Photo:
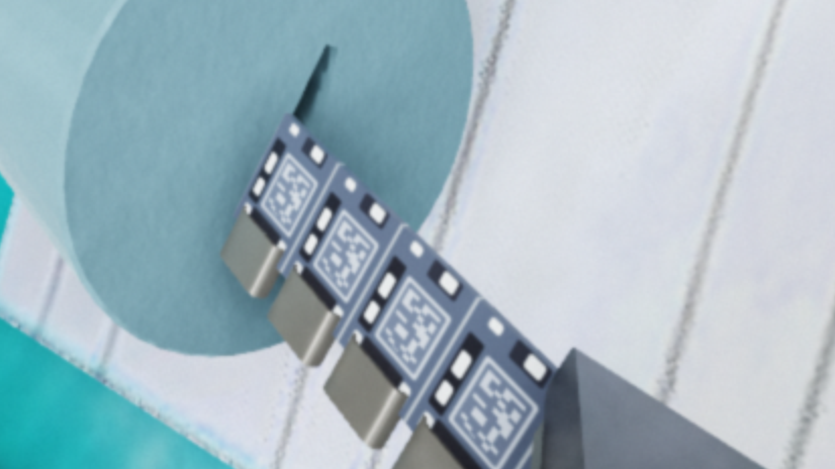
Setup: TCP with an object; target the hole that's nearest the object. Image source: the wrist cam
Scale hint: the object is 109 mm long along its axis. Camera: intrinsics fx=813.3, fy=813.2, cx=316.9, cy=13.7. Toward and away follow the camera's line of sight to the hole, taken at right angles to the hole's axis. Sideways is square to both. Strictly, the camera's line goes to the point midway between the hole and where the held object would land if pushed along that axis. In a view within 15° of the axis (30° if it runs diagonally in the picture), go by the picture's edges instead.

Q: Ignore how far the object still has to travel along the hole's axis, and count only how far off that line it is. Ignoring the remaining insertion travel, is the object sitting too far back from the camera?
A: No.
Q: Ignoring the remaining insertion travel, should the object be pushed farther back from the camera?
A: Yes.
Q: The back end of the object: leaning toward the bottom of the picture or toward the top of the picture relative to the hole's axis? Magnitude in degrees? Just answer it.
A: 8° down
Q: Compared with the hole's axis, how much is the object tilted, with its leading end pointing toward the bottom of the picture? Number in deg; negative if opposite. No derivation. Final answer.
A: -8
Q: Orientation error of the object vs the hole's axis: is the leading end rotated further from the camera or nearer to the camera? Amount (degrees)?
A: 9° nearer
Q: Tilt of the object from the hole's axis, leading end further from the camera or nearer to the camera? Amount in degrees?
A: 9° nearer
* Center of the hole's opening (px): [303, 131]
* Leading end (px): [253, 179]
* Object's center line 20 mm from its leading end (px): [353, 288]
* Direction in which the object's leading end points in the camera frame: [-0.59, -0.44, 0.68]
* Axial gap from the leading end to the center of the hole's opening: 3 mm
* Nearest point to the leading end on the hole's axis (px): [317, 139]
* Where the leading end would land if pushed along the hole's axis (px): [240, 169]
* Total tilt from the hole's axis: 12°
